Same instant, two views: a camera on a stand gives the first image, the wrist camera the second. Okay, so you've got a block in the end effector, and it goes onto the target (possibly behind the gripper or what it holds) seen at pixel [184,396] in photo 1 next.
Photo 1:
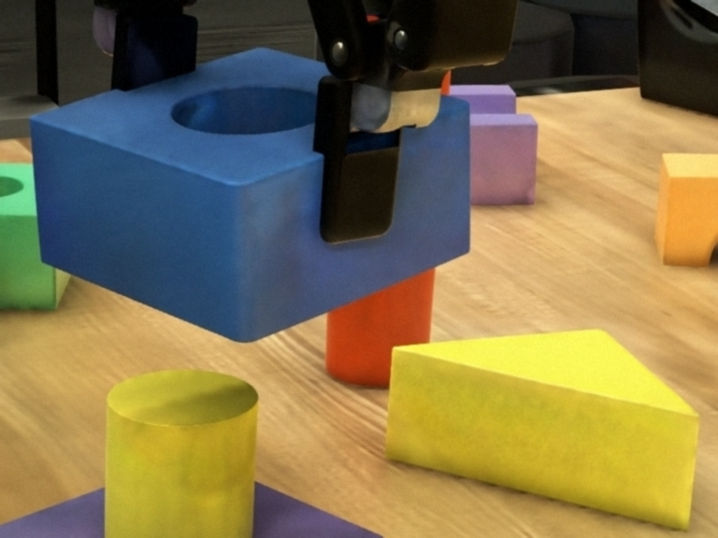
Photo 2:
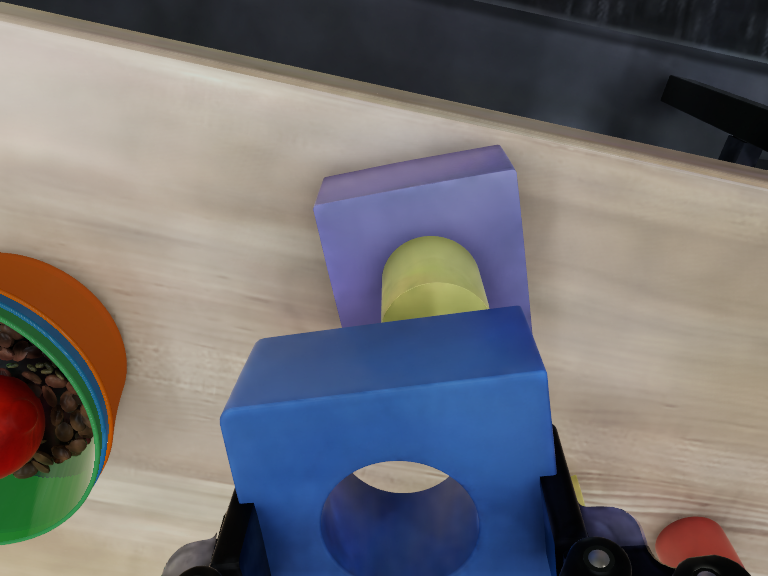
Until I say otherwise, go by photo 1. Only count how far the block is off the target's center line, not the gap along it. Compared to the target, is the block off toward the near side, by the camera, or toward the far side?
Toward the near side, 2.4 mm.
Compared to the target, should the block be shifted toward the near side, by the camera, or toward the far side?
Toward the far side, 2.4 mm.
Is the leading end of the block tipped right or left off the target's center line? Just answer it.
right
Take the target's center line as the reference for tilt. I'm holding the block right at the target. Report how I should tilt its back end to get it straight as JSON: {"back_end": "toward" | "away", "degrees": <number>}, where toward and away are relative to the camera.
{"back_end": "away", "degrees": 4}
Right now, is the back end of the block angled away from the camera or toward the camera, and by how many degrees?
Toward the camera, 4 degrees
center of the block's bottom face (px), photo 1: (257, 257)
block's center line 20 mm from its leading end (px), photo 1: (254, 180)
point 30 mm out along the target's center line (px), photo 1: (183, 282)
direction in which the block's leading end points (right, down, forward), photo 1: [0.03, 0.93, 0.38]
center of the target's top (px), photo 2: (436, 334)
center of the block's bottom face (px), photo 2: (403, 439)
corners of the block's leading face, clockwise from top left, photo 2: (249, 338), (521, 303), (543, 530), (303, 553)
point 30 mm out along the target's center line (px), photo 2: (442, 384)
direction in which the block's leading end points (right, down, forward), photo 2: [0.04, -0.35, 0.94]
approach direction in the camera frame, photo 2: [0.01, -0.43, 0.90]
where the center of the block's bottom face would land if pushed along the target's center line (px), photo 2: (401, 370)
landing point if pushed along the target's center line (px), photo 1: (256, 399)
